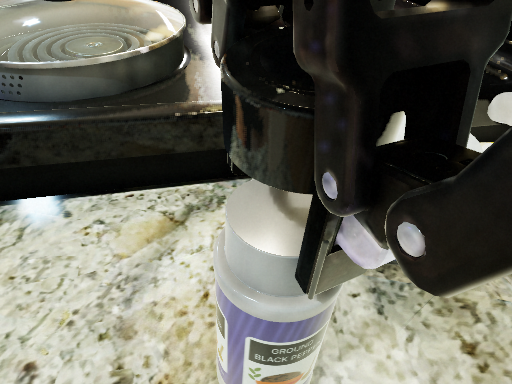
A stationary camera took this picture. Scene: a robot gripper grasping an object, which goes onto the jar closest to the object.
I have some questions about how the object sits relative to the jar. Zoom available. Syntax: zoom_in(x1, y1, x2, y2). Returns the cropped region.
zoom_in(110, 70, 400, 360)
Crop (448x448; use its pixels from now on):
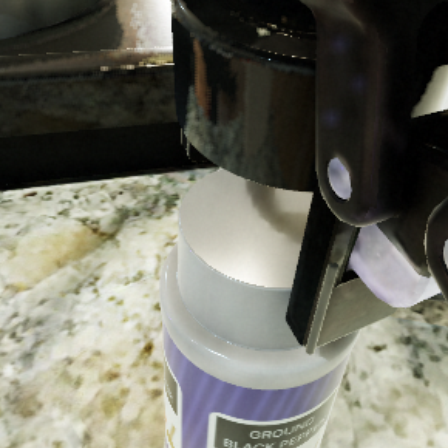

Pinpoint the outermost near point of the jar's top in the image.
[260, 288]

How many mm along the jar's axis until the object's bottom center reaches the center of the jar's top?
27.1 mm

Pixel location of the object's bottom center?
[303, 103]

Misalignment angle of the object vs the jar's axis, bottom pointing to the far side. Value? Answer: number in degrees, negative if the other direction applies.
6

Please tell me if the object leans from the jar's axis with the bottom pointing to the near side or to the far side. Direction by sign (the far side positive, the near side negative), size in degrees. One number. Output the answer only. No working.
6

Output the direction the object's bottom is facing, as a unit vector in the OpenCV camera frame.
[-0.01, 0.71, 0.71]

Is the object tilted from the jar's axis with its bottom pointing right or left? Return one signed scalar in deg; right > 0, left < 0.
1

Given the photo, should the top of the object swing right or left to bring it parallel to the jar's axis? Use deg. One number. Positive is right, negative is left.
1

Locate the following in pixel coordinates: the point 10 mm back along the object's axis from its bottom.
[309, 53]

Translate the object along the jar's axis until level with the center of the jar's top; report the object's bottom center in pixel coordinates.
[284, 217]

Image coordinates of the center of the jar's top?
[272, 217]

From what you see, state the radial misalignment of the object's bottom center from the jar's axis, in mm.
2.5
